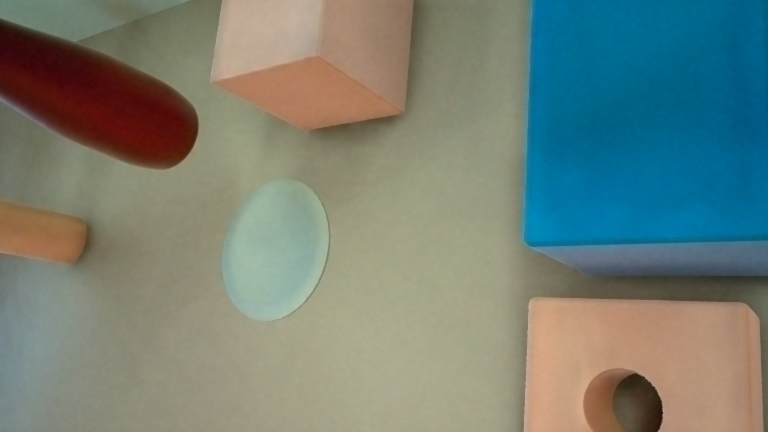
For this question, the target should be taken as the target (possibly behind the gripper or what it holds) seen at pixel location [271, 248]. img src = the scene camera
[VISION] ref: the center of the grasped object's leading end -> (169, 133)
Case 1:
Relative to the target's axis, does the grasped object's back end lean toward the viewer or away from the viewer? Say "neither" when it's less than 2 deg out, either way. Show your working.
Leading end at (169, 133)
30 mm back along its center line: (50, 79)
If it were straight, that would be at (34, 80)
The difference has a component of 12.7 px toward the viewer
At about 2.53 px/mm, that's 12.7 / 2.53 = 5.0 mm
Its back end leans asin(5.0 / 30) = 10° that way, so its leading end points away from the viewer
Answer: toward

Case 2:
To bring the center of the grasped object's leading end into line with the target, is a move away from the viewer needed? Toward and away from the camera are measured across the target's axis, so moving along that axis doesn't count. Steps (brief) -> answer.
Leading end at (169, 133), target at (271, 248)
Gap along the axis ≈ 25.0 mm
Pushed straight on, it lands at (251, 166)
Its miss has a component of 45.4 px away from the viewer
Scale that way ≈ 2.82 px/mm
Offset = 45.4 / 2.82 = 16.1 mm
Answer: no
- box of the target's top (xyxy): [221, 179, 327, 321]
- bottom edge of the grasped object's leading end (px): (156, 170)
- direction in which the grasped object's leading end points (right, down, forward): [0.41, 0.21, 0.89]
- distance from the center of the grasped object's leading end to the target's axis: 23.7 mm
